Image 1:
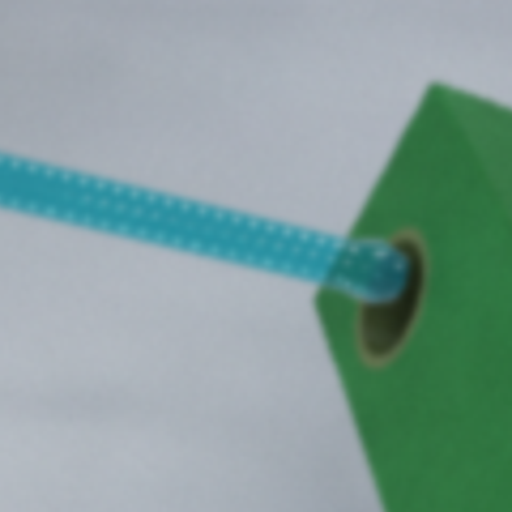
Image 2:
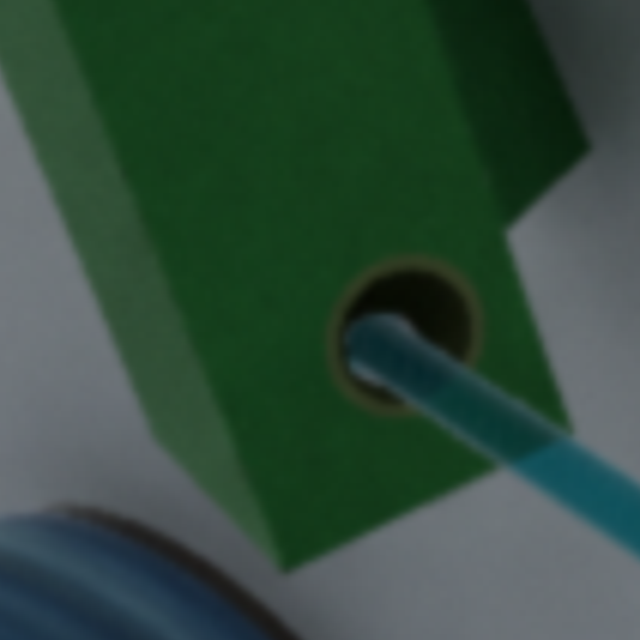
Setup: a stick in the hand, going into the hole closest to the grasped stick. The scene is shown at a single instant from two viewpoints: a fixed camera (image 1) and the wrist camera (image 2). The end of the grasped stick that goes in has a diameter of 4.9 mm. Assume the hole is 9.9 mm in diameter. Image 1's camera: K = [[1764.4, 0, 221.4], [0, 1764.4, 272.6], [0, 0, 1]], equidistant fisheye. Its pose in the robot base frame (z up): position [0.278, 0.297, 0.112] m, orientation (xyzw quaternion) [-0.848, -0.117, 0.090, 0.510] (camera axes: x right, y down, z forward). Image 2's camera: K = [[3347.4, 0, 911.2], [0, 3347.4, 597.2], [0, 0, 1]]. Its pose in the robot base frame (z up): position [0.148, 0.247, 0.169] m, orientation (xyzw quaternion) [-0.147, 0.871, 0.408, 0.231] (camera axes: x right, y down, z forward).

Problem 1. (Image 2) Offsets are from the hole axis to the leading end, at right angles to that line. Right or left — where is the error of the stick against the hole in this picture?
Left
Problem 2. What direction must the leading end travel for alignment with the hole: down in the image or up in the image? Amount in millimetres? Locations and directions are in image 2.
0.7 mm down
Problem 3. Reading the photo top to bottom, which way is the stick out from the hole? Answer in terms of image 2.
Toward the top
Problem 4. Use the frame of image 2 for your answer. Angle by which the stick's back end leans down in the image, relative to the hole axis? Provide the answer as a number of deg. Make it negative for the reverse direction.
-1
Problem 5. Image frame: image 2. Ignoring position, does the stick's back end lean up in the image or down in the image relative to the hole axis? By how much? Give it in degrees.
1 degree up
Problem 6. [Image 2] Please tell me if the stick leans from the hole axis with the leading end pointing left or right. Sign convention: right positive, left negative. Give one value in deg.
-3
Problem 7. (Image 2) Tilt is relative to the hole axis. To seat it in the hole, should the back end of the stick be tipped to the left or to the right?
left
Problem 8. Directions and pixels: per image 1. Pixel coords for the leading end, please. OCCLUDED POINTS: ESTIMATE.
(403, 278)
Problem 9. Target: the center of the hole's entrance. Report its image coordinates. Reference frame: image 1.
(391, 297)
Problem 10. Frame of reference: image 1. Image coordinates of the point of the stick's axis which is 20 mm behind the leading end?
(169, 221)
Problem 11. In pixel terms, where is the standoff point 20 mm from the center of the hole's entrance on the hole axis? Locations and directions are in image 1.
(166, 231)
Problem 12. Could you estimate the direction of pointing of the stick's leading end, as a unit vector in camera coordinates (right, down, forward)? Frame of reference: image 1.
[0.92, 0.22, 0.31]
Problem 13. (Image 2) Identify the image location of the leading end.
(366, 338)
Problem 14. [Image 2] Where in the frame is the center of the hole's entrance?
(405, 336)
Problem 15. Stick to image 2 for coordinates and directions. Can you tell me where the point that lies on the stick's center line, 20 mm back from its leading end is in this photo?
(493, 422)
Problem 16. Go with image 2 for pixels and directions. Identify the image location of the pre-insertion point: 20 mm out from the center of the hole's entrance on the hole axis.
(518, 426)
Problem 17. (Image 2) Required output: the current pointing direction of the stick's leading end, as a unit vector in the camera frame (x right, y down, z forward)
[-0.54, -0.33, 0.77]
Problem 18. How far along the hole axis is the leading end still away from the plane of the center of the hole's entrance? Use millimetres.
0.8 mm
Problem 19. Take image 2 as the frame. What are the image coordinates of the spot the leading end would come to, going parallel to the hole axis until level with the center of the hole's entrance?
(362, 334)
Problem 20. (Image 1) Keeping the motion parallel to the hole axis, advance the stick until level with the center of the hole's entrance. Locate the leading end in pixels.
(411, 280)
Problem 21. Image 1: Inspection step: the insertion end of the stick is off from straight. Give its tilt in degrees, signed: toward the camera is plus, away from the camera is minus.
2°
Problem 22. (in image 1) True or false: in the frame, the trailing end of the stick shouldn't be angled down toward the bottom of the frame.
True
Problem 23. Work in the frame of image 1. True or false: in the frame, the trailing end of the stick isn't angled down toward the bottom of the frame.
False
